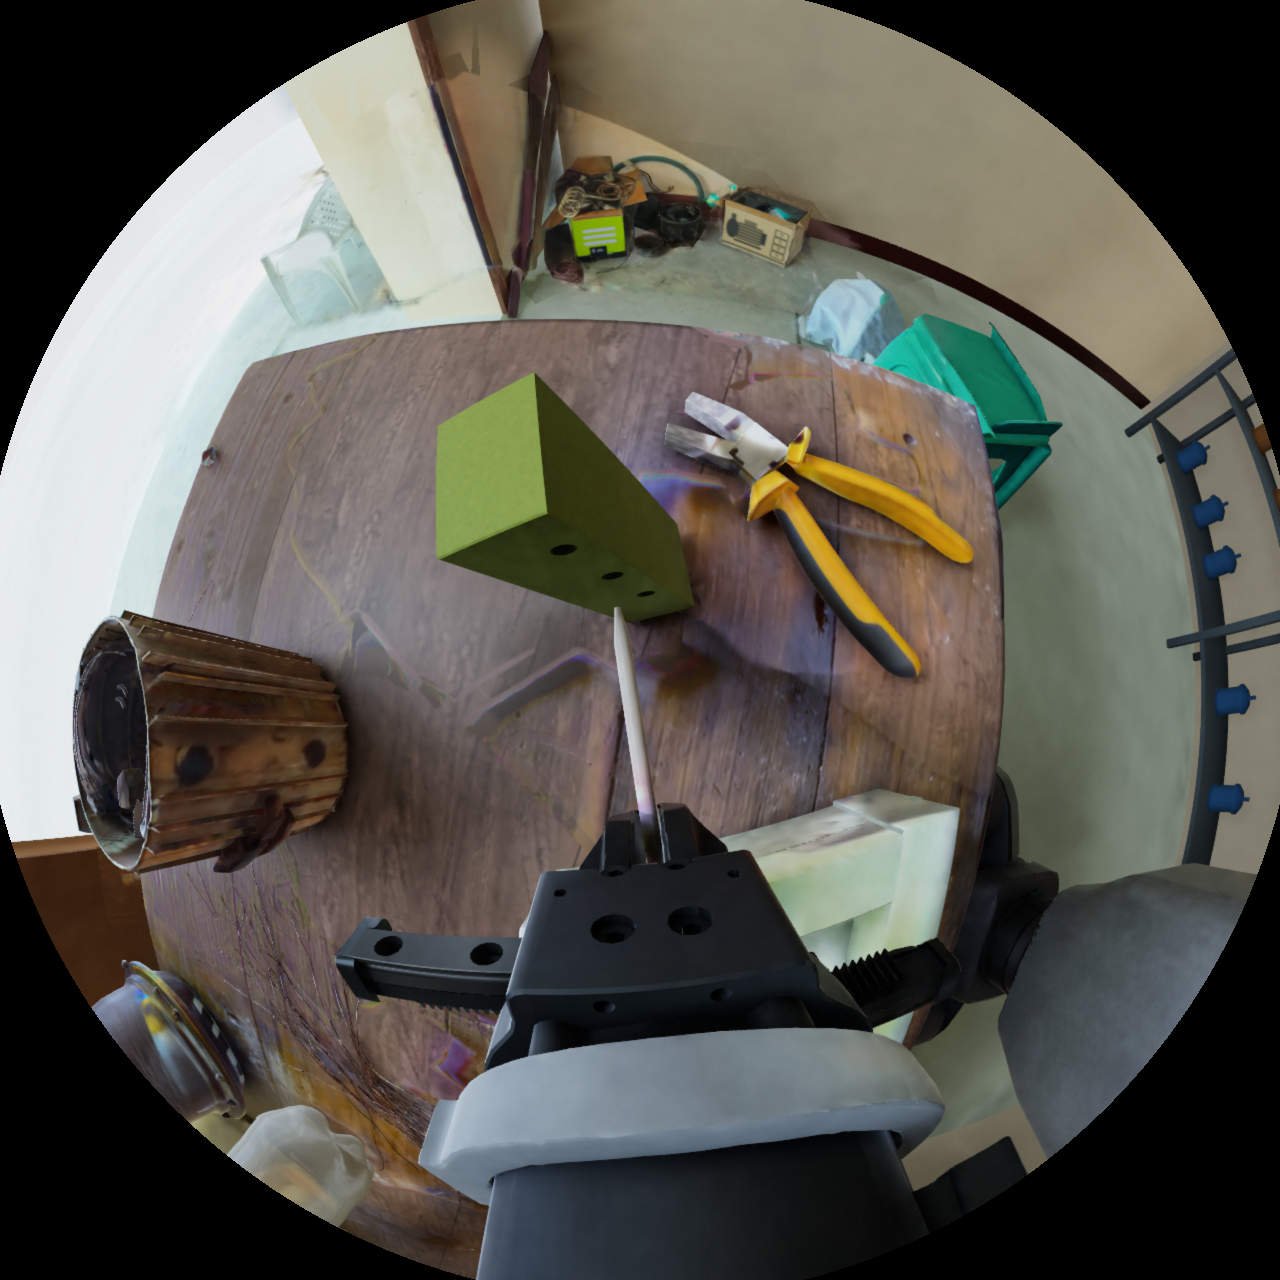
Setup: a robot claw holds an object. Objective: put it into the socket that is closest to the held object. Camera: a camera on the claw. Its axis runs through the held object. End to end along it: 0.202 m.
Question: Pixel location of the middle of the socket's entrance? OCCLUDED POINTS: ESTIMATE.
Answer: (612, 575)
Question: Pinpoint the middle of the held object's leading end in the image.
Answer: (617, 607)
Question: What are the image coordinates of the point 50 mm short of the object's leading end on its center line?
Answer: (640, 756)
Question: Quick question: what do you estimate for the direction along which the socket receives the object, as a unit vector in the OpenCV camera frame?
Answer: [-0.17, -0.97, 0.17]
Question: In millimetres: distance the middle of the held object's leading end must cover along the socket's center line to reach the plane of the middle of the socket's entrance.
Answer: 11.9 mm
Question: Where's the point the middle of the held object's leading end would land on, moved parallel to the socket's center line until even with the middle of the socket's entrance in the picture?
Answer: (611, 574)
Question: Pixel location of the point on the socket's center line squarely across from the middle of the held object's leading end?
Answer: (617, 608)
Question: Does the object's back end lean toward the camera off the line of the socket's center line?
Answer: yes
